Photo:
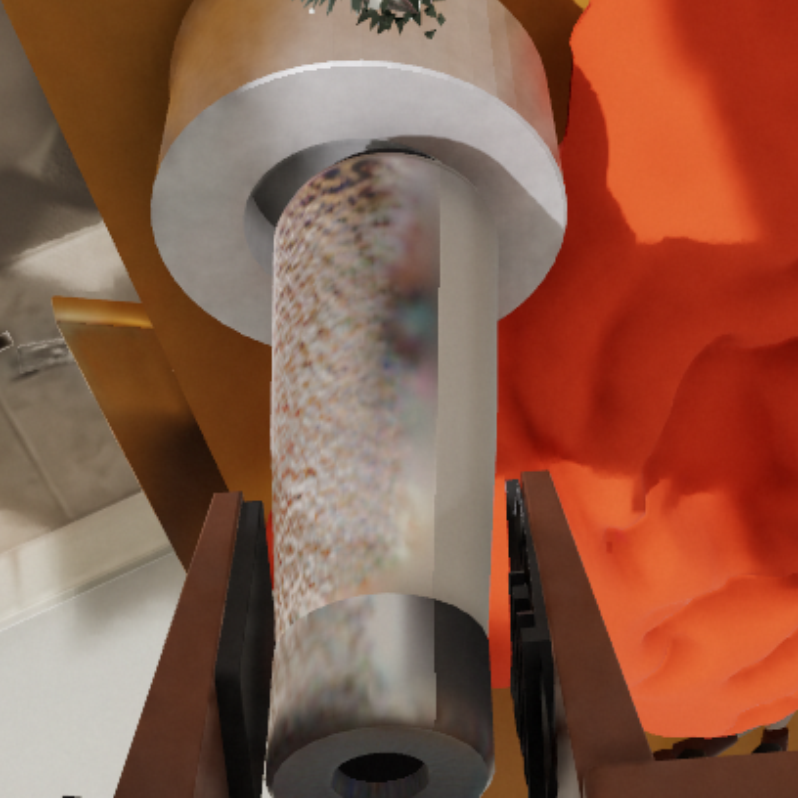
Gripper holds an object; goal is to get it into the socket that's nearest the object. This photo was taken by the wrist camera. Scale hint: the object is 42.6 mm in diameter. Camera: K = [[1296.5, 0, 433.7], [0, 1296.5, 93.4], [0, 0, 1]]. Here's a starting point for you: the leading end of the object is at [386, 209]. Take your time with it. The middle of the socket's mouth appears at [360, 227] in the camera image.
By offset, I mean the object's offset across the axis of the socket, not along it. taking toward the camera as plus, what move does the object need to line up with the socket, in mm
-10.1 mm

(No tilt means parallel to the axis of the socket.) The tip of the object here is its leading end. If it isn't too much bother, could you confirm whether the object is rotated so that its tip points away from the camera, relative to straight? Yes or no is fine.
Yes

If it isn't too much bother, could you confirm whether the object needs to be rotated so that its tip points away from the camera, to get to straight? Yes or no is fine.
No

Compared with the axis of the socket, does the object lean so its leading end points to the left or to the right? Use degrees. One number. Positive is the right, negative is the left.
1

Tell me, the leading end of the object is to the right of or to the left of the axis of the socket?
right

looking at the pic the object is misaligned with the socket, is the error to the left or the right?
to the right
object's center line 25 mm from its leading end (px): [386, 300]
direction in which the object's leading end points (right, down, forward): [-0.03, -0.59, 0.80]
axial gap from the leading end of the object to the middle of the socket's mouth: 5.3 mm
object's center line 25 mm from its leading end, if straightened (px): [387, 304]
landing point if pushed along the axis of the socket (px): [386, 191]
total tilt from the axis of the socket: 2°
